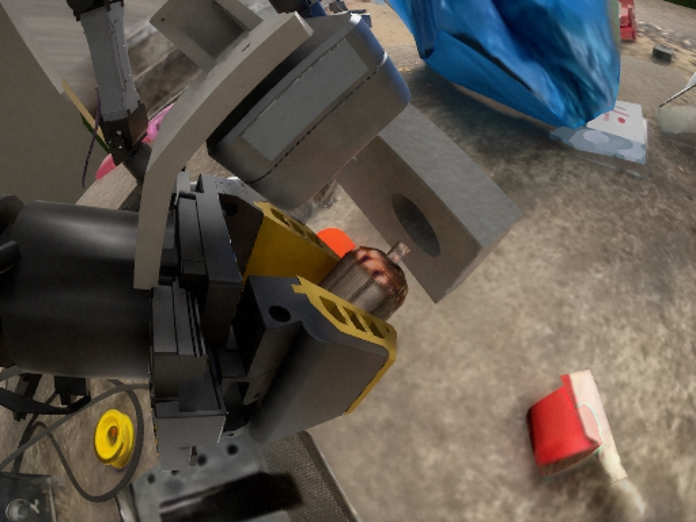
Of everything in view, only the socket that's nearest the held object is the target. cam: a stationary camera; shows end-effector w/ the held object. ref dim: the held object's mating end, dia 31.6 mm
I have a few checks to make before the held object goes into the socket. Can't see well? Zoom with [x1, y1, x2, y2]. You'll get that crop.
[300, 150, 470, 320]
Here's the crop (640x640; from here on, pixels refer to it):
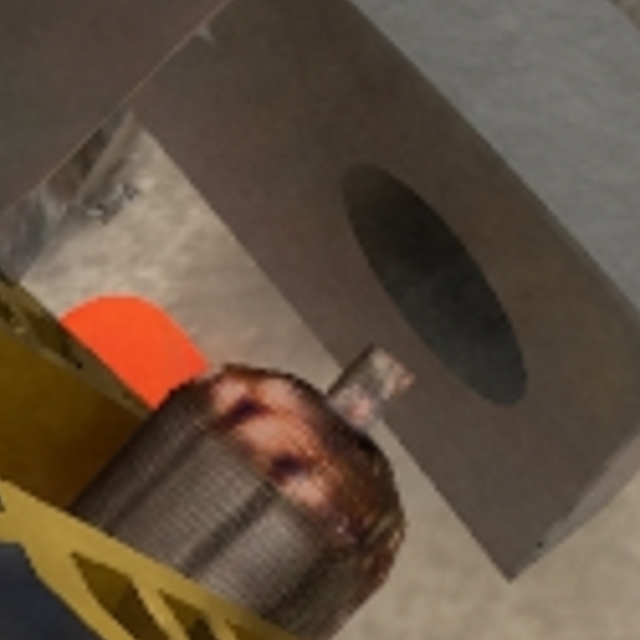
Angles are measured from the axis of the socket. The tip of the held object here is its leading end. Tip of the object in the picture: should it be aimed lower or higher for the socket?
lower
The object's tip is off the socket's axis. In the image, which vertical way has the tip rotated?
Up
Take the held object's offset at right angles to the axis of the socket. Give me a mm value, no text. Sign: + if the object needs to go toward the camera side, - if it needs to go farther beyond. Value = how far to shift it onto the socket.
5.1
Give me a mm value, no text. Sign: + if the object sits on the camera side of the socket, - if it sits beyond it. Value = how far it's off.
-5.1
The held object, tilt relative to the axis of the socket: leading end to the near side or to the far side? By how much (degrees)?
Near side, 16°
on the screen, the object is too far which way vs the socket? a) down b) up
a
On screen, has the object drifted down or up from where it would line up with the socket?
Down
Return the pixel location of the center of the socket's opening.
(430, 286)
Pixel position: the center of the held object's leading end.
(394, 358)
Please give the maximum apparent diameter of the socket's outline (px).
294 px
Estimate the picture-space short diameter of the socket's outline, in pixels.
91 px
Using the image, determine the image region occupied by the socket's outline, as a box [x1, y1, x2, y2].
[341, 161, 526, 406]
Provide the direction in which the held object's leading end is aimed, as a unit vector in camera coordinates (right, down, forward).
[0.66, -0.73, -0.19]
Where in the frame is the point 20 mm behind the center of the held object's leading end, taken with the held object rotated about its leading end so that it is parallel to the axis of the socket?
(256, 456)
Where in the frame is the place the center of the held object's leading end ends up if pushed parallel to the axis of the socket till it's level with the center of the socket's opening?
(441, 324)
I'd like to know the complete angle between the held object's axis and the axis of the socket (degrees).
20°
